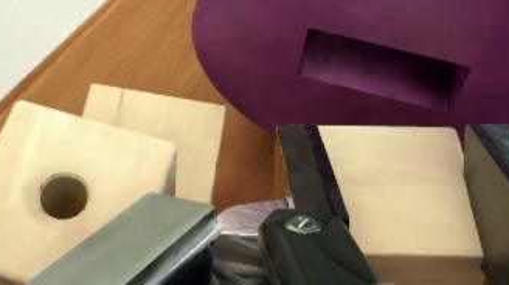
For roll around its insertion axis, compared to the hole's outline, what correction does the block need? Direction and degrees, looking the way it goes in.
Clockwise 4°
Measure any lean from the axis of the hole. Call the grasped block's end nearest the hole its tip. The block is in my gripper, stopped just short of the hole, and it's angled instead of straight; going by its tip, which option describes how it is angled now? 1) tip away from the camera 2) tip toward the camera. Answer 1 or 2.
1
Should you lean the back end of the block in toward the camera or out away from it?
away
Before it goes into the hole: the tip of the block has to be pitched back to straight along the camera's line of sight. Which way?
Toward the lens
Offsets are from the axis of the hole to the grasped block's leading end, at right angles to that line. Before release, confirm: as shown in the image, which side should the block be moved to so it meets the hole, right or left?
Left
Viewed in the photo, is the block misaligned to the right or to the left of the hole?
Right
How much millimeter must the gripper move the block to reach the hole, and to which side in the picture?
1 mm to the left
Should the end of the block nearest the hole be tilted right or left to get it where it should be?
right
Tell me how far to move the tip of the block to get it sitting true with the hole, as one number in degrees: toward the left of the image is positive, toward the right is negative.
-15°
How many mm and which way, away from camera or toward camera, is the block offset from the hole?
8 mm away from the camera.
